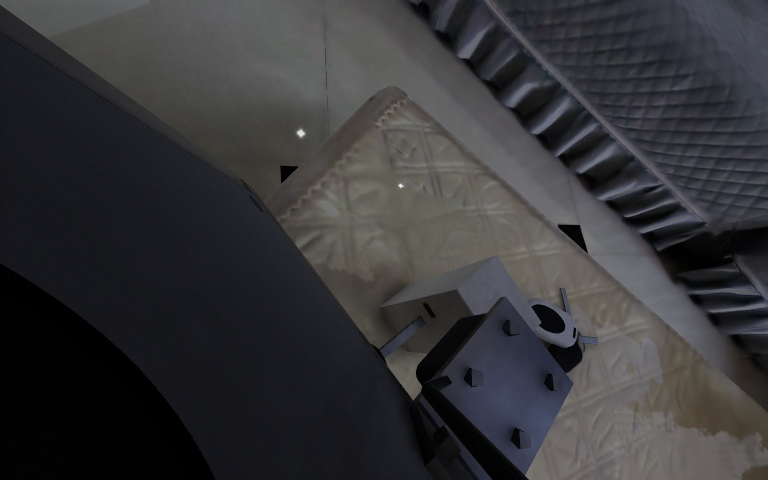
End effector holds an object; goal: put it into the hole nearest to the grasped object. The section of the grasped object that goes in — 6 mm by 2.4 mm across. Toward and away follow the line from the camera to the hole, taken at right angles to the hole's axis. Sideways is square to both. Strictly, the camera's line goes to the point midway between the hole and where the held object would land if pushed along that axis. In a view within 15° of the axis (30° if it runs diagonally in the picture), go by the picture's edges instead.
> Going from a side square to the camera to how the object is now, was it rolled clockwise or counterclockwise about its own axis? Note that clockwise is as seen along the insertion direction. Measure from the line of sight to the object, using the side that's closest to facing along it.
clockwise
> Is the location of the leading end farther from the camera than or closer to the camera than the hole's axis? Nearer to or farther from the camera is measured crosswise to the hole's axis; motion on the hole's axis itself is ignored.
farther
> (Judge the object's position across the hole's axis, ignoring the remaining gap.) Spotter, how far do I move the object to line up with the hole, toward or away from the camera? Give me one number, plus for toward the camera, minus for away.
+3.4 mm
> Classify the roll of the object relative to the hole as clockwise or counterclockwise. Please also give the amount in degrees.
Unclear from this view: somewhere between 41° clockwise and 2° counterclockwise. I'd look again from closer, or from another side.
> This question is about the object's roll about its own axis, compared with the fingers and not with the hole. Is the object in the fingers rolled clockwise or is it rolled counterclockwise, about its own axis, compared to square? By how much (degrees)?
Hard to tell from this view: probably between 55° clockwise and 13° clockwise. I'd look again from closer, or from another side.
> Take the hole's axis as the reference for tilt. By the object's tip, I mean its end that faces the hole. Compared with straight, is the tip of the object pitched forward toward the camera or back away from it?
The tip is pitched forward toward the camera.
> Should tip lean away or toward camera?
away
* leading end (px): (422, 319)
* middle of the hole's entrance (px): (429, 310)
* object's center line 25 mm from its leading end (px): (388, 347)
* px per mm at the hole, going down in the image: 1.8
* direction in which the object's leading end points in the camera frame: [0.77, -0.51, 0.38]
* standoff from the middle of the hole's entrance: 5.0 mm
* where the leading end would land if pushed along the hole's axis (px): (428, 314)
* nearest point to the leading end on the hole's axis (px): (422, 315)
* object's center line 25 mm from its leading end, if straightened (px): (389, 347)
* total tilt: 5°
